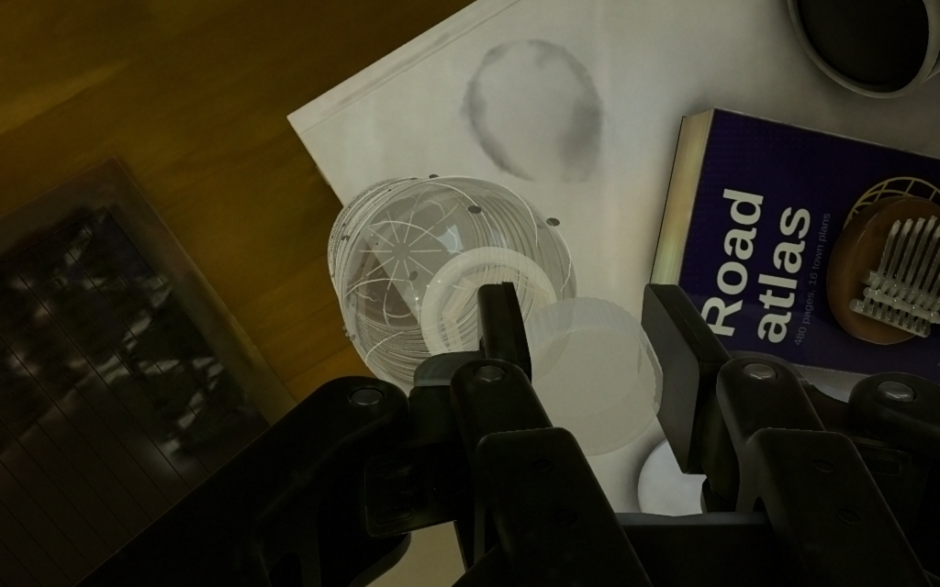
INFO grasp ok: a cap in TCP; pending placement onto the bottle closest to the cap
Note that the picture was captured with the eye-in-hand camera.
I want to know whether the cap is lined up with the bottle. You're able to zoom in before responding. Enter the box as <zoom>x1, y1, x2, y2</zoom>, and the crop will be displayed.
<zoom>400, 70, 790, 460</zoom>
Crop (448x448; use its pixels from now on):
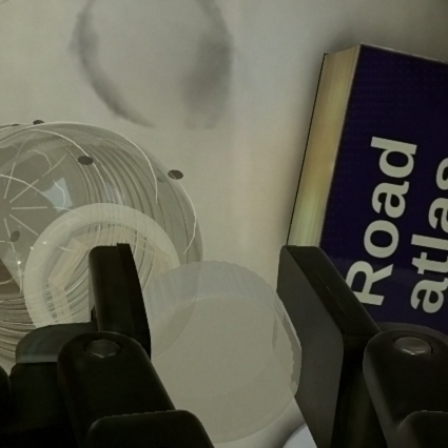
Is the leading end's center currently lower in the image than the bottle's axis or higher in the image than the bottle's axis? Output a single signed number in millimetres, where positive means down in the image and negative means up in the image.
6
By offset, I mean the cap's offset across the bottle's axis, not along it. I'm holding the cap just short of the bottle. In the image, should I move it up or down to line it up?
up
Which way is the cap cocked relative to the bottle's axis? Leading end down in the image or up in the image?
up
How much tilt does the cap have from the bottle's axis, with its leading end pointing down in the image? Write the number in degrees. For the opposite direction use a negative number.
-14
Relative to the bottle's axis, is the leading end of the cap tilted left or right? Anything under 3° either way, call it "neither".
right
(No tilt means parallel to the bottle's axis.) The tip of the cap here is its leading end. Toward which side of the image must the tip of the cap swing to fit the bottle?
Left
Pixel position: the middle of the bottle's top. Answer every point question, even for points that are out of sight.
[119, 294]
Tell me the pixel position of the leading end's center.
[205, 335]
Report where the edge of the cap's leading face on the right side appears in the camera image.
[286, 338]
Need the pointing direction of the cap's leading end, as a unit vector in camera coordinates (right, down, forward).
[-0.02, -0.38, 0.92]
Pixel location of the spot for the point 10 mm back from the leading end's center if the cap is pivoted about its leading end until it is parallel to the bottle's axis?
[225, 348]
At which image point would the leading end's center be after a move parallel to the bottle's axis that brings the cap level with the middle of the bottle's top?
[185, 322]
